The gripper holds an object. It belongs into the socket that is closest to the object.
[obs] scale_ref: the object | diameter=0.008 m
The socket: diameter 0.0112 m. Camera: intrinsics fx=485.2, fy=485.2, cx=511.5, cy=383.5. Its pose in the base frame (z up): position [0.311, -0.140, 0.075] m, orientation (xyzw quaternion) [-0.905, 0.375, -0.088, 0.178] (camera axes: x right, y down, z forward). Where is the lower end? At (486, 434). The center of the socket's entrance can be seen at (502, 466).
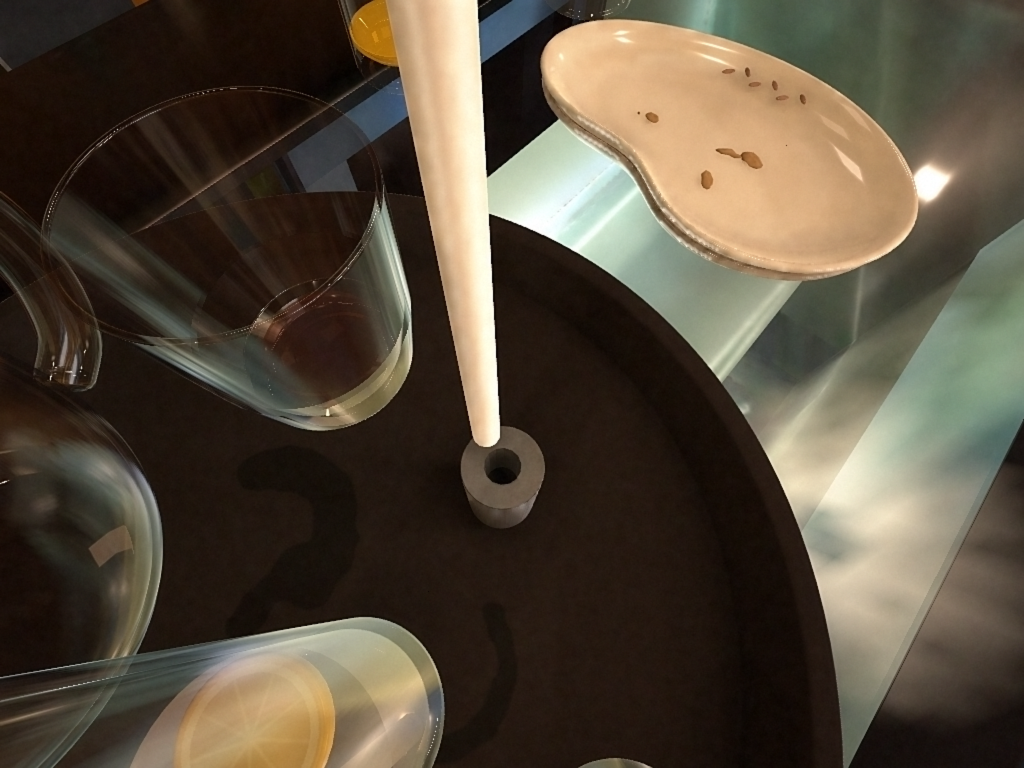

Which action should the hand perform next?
Swing the object's upper end 3.4° down in the image, pivoting on its lower end. Move the object 4.8 mm right and 7.8 mm down in the image. Then guide it straight in.
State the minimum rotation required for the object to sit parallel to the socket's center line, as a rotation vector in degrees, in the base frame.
[3, -1, 0]
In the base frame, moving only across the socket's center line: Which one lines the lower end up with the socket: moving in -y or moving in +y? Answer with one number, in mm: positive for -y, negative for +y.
8.9
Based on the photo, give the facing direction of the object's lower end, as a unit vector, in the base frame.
[-0.03, -0.06, -1.00]
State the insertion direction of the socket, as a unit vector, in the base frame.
[0.00, 0.00, -1.00]
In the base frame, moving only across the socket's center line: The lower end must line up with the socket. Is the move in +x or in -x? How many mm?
2.1 mm -x
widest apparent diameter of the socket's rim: 38 px
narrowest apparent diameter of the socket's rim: 36 px
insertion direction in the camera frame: [-0.03, 0.39, 0.92]
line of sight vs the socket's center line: 13.2°
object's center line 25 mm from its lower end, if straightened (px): (484, 404)
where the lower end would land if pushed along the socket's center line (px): (486, 440)
